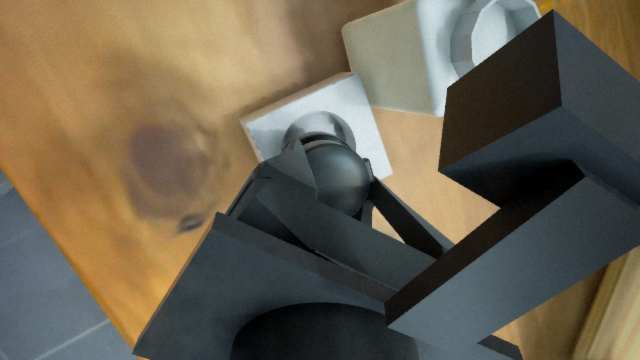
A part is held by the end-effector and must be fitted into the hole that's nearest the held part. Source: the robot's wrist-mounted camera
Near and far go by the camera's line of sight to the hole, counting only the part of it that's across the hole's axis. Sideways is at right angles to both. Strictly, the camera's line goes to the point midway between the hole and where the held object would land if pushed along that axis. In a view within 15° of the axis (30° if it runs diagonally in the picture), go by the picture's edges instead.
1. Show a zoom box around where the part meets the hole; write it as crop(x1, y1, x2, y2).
crop(200, 60, 410, 270)
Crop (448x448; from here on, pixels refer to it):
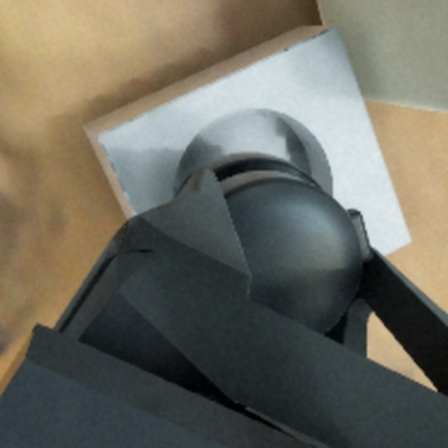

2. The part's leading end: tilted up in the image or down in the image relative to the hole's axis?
Up

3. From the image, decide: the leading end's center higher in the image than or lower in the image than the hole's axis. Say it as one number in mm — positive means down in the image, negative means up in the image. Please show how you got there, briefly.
Leading end at [246, 233], hole at [256, 192]
Gap along the axis ≈ 7.8 mm
Pushed straight in, it lands at [237, 227]
Its miss has a component of 38.9 px down in the image
Scale that way ≈ 3.69 px/mm
Offset = 38.9 / 3.69 = 10.5 mm
Answer: +10.5

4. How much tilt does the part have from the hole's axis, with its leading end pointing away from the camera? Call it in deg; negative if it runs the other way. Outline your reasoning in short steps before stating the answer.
If it were straight, the part would be seen about 22° from end-on
It's seen about 20° from end-on
Its rear end leans 22 - 20 = 2° closer to the camera, so its leading end points farther from the camera
Answer: +2

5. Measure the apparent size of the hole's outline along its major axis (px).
166 px

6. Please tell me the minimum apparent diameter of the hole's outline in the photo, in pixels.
158 px

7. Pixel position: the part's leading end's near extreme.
[175, 191]

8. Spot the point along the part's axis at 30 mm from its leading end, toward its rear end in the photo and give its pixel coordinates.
[274, 269]

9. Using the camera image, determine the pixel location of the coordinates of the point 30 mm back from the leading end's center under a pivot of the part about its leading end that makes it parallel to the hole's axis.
[286, 260]
